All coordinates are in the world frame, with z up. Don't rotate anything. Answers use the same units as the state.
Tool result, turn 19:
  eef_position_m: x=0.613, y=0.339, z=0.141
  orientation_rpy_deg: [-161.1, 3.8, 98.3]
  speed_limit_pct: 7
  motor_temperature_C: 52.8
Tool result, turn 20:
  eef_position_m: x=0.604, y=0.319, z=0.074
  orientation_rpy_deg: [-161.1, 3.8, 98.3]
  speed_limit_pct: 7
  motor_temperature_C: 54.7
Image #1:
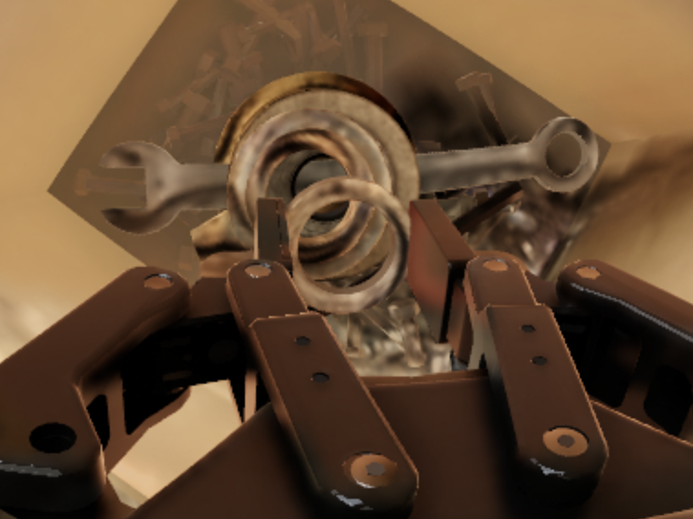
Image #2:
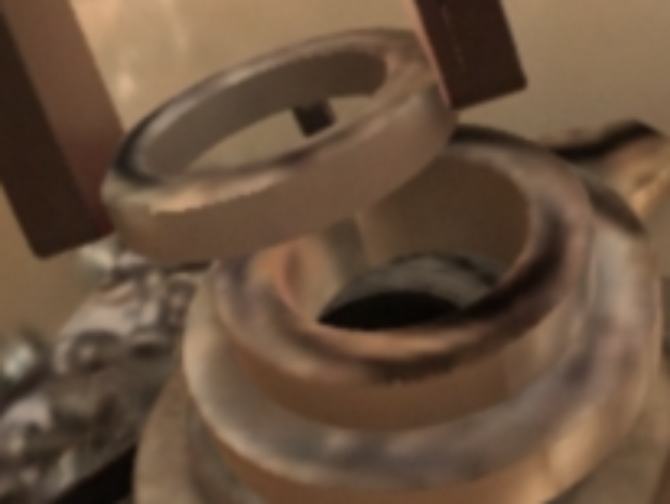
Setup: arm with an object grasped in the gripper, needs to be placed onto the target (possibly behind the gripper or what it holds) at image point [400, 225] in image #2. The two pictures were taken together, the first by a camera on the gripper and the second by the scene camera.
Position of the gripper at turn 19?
x=0.613, y=0.339, z=0.141

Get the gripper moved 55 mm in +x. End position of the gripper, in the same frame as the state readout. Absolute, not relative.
x=0.659, y=0.319, z=0.074
